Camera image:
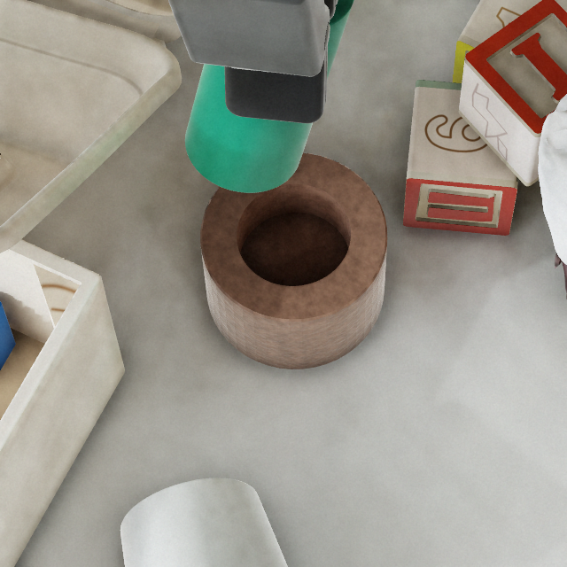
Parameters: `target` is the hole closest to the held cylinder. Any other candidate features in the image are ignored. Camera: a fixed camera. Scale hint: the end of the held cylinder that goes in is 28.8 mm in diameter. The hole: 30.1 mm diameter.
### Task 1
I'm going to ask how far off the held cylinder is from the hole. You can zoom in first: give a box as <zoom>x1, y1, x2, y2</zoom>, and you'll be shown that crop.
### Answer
<zoom>130, 30, 450, 350</zoom>
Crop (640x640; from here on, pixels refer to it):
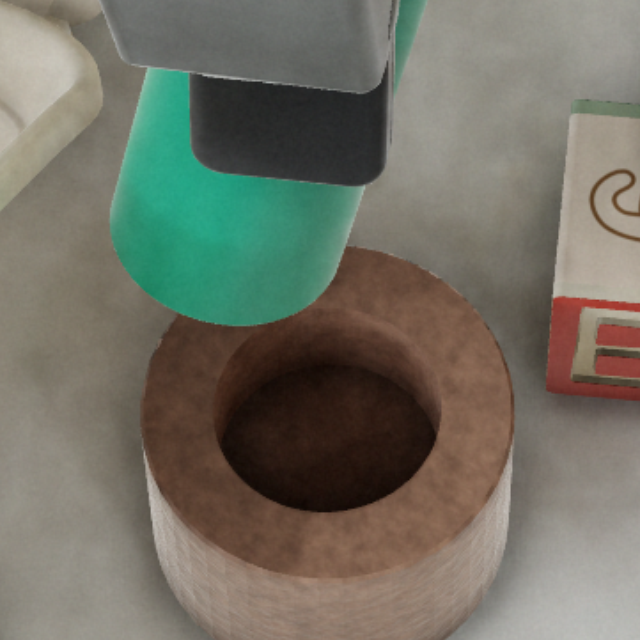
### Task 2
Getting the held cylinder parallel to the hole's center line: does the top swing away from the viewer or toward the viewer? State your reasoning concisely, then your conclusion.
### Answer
Leading end at (225, 233)
10 mm back along its center line: (239, 182)
If it were straight, that would be at (222, 195)
The difference has a component of 13.2 px away from the viewer
At about 7.44 px/mm, that's 13.2 / 7.44 = 1.8 mm
Its top leans asin(1.8 / 10) = 10° that way, so its leading end points toward the viewer
Answer: Toward
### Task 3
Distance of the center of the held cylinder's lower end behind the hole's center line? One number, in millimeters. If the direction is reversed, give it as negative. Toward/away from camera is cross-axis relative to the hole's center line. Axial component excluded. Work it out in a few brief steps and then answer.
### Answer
Leading end at (225, 233), hole at (327, 409)
Gap along the axis ≈ 48.8 mm
Pushed straight in, it lands at (238, 403)
Its miss has a component of 10.1 px away from the viewer
Scale that way ≈ 6.91 px/mm
Offset = 10.1 / 6.91 = 1.5 mm
Answer: 1.5
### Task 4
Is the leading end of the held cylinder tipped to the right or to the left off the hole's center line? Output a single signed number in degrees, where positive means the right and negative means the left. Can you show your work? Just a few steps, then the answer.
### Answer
Leading end at (225, 233)
10 mm back along its center line: (239, 182)
If it were straight, that would be at (222, 195)
The difference has a component of 17.8 px to the right
At about 8.38 px/mm, that's 17.8 / 8.38 = 2.1 mm
Its top leans asin(2.1 / 10) = 12° that way, so its leading end points to the left
Answer: -12
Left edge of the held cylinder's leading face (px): (108, 224)
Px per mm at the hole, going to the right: 7.6
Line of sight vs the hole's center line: 25 deg
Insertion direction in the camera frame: [0.02, 0.40, 0.92]
